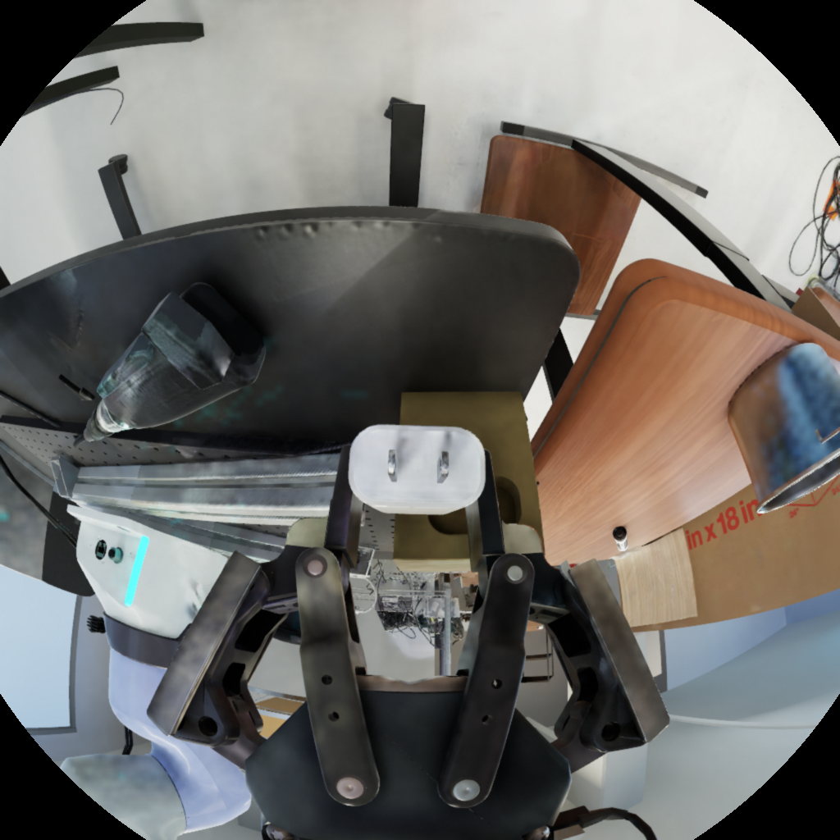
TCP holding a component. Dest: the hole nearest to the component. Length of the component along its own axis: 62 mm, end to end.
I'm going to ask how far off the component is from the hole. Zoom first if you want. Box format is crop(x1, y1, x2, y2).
crop(260, 310, 580, 630)
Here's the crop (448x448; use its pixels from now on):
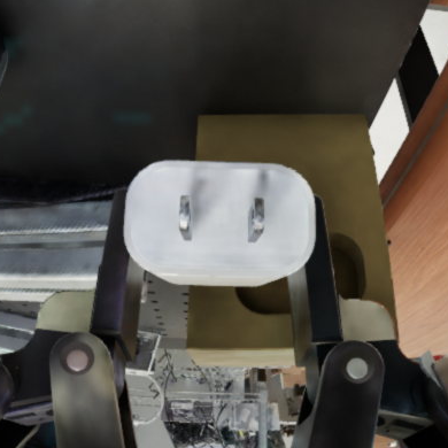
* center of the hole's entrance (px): (300, 272)
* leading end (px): (216, 245)
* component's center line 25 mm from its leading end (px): (218, 233)
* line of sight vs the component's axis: 7 deg
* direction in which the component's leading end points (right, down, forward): [-0.03, 0.30, 0.95]
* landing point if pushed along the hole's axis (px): (219, 265)
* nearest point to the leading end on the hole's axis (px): (306, 253)
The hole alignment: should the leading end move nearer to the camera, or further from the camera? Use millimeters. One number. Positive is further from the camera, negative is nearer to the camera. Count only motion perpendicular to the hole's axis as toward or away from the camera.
-0.4
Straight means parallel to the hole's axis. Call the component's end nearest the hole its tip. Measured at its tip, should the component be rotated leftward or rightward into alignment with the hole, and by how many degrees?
Rightward, 6°
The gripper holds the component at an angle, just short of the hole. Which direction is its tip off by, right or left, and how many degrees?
Left, 6 degrees
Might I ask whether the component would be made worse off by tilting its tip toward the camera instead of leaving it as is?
No
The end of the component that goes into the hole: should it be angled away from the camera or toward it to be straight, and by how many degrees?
Toward the camera, 16°
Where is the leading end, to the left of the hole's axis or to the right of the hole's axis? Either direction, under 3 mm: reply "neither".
left
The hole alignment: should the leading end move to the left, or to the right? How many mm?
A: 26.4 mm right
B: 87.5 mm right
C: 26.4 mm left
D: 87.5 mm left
A
